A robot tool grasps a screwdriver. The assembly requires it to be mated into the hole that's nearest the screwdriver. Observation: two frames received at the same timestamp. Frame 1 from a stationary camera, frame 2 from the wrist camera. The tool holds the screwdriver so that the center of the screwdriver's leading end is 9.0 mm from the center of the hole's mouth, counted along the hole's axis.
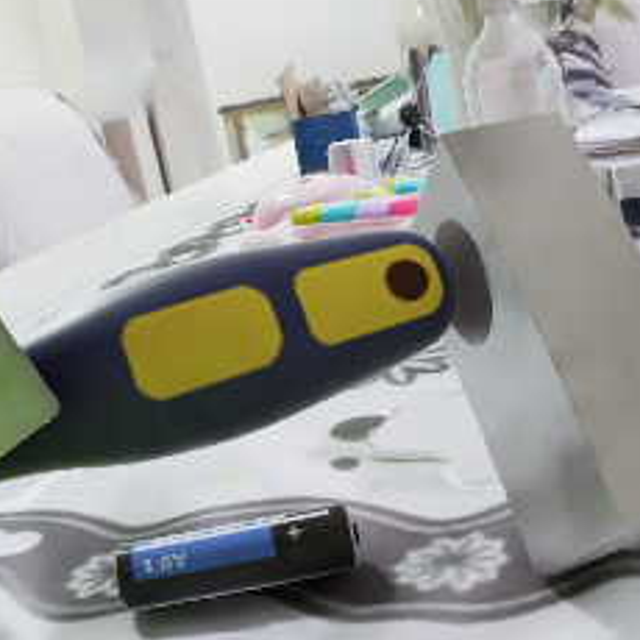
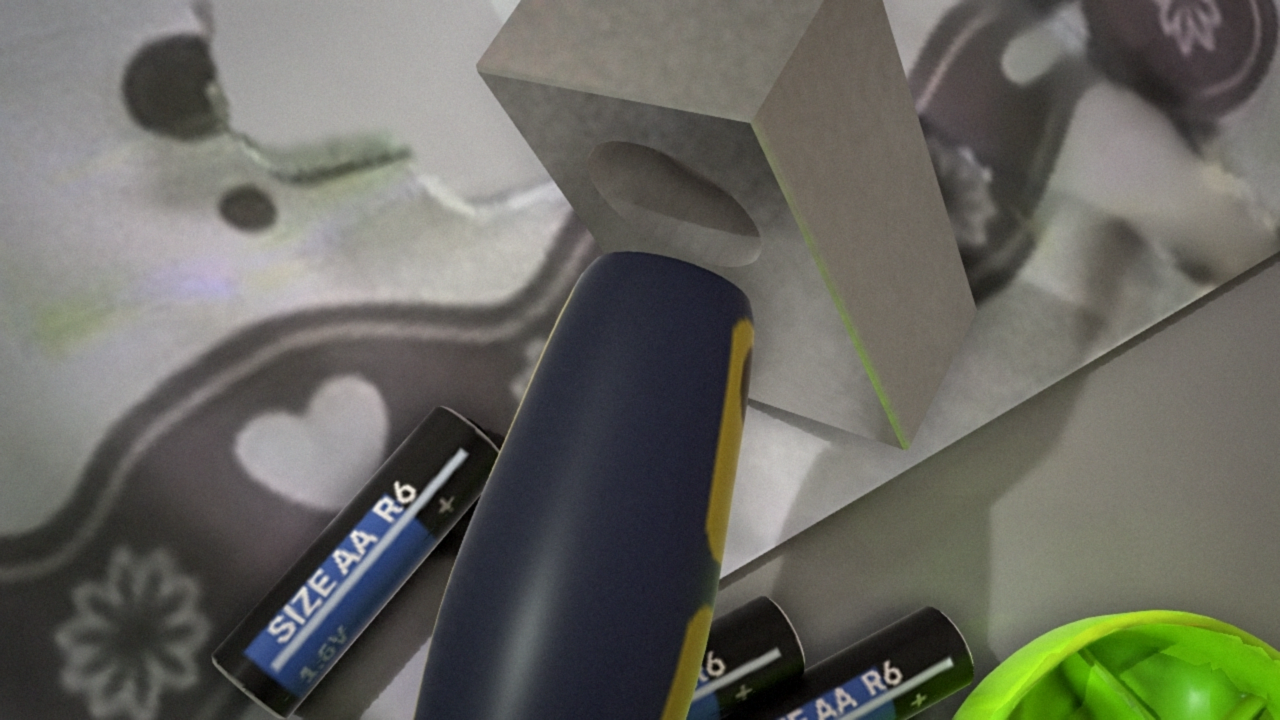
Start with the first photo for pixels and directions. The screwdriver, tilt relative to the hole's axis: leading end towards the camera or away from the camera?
away

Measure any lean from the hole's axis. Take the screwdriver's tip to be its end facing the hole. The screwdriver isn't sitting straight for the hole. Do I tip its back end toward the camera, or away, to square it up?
Away

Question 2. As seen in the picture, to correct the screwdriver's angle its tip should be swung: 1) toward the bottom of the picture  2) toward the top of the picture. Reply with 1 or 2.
1

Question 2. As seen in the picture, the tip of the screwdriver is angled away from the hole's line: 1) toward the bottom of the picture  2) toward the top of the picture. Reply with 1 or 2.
2

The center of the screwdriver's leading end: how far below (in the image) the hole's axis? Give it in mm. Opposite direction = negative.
-1.5

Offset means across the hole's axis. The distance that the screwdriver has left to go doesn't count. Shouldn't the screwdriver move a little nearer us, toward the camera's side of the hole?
No

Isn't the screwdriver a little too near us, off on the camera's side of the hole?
Yes
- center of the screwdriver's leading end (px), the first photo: [426, 283]
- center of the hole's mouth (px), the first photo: [461, 282]
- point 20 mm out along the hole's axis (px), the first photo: [365, 307]
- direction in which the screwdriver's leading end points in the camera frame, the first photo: [0.91, -0.27, 0.32]
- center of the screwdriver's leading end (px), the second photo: [674, 277]
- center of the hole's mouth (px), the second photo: [672, 206]
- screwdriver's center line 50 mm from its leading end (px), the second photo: [555, 688]
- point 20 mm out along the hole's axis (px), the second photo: [593, 337]
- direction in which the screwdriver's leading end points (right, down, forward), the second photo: [0.27, -0.92, 0.29]
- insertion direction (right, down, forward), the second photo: [0.48, -0.82, 0.30]
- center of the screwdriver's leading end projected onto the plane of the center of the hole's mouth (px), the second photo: [709, 219]
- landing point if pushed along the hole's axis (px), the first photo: [469, 272]

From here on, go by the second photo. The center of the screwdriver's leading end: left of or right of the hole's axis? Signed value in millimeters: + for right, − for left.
4.6

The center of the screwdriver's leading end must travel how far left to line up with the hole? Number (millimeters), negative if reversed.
4.6

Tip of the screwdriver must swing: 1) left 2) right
2

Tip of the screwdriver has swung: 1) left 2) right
1
